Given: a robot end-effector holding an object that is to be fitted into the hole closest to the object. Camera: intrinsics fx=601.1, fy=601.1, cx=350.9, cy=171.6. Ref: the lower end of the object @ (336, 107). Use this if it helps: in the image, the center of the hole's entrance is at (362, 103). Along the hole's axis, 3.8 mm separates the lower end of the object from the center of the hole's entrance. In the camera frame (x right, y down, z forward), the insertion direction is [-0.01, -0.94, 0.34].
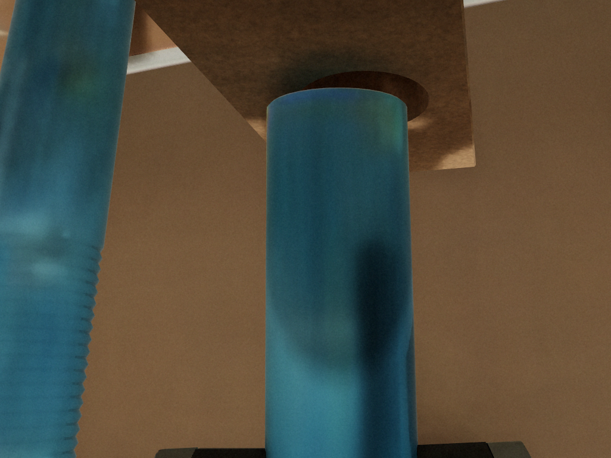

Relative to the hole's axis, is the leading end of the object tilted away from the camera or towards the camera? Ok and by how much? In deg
11° towards

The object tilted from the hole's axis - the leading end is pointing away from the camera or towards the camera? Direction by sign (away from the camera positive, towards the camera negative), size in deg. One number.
-11

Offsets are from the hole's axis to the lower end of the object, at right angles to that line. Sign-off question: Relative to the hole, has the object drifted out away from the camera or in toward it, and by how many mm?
In toward the camera, 7 mm

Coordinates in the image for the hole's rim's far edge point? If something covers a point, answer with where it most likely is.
(361, 130)

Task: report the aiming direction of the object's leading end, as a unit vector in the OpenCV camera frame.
[-0.02, -0.99, 0.16]

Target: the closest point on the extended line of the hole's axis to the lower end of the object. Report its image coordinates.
(363, 125)

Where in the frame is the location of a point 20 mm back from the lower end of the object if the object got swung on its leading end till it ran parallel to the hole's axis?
(337, 238)

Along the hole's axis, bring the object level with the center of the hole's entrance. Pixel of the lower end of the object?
(336, 84)
